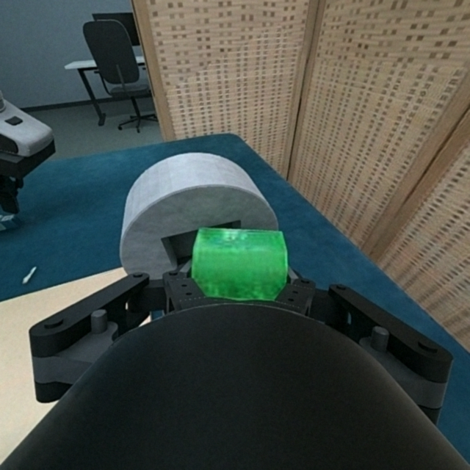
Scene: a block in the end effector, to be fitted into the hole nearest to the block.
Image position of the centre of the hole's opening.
[207, 254]
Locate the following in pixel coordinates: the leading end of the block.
[238, 258]
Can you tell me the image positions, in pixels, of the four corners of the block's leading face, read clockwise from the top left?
[199, 226], [282, 230], [271, 284], [203, 281]
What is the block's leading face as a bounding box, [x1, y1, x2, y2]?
[199, 226, 282, 284]
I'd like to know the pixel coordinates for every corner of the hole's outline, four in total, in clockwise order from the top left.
[160, 238], [240, 219], [242, 265], [179, 282]
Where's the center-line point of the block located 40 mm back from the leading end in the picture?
[237, 298]
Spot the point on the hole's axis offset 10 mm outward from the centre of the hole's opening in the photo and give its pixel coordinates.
[209, 262]
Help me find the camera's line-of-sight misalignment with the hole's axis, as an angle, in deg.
49°
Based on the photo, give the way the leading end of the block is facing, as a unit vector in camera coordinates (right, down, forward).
[0.03, -0.59, 0.81]
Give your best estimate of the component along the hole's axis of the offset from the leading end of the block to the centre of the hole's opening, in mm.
15.6 mm
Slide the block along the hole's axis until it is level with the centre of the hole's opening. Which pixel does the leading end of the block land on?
[233, 245]
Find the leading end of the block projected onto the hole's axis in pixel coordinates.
[211, 267]
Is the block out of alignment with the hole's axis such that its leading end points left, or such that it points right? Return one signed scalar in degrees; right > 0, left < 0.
17
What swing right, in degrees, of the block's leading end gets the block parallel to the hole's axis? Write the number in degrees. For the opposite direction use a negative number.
-17
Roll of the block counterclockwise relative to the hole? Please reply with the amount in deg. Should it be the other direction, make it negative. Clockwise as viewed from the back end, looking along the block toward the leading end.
-6
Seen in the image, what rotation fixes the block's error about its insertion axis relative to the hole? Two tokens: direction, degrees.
anticlockwise 6
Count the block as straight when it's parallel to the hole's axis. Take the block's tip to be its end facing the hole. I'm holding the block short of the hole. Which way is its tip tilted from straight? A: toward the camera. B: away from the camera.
B
